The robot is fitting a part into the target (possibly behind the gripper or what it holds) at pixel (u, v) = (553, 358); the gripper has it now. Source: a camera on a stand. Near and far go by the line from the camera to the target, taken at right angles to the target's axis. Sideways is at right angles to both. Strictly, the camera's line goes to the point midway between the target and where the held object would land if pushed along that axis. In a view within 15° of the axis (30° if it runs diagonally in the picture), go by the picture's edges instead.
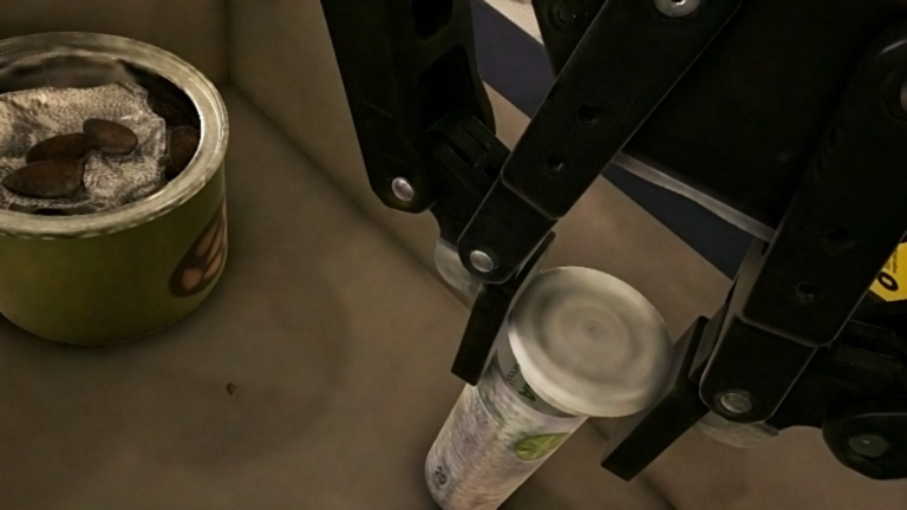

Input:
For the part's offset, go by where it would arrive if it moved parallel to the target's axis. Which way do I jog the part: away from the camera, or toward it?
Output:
away
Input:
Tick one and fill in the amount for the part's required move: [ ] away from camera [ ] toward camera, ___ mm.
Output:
Away from camera, 3.8 mm
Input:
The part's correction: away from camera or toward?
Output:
Away from the camera.
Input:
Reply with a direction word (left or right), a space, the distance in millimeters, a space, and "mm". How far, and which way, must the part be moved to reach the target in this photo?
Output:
left 4.1 mm
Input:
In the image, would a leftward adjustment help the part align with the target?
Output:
Yes
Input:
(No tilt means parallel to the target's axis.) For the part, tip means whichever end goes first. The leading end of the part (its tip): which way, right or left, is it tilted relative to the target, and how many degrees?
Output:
Right, 4°
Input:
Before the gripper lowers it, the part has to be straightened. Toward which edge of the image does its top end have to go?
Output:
Right
